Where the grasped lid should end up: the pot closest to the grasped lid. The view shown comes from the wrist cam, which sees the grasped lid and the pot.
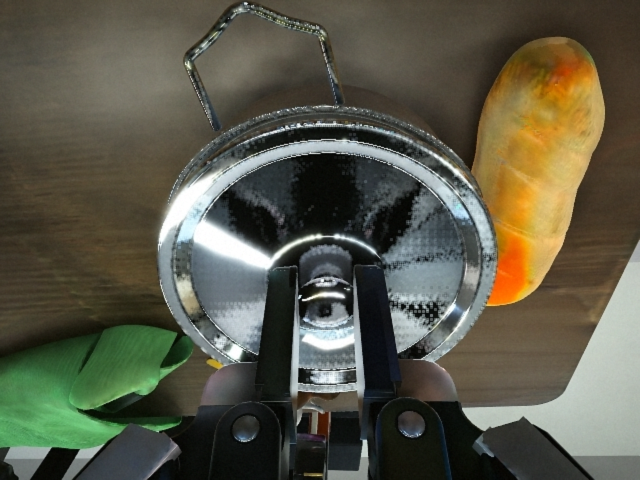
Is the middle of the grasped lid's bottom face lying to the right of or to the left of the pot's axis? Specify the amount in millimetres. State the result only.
0.5 mm right
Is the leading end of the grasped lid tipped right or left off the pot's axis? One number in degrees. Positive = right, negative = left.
-1
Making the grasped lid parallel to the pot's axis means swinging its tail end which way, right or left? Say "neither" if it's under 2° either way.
neither
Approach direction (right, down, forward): [0.02, -0.67, 0.74]
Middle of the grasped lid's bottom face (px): (326, 278)
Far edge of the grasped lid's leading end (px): (325, 373)
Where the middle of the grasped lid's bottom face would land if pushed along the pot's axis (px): (327, 254)
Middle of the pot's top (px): (325, 254)
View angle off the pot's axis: 44°
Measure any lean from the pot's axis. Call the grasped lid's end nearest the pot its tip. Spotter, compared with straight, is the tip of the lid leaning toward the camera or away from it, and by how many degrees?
Away from the camera, 8°
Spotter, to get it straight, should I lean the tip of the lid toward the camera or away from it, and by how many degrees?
Toward the camera, 8°
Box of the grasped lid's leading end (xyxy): [182, 143, 471, 373]
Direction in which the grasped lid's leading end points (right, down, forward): [0.00, -0.55, 0.83]
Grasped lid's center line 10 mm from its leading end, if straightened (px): (326, 304)
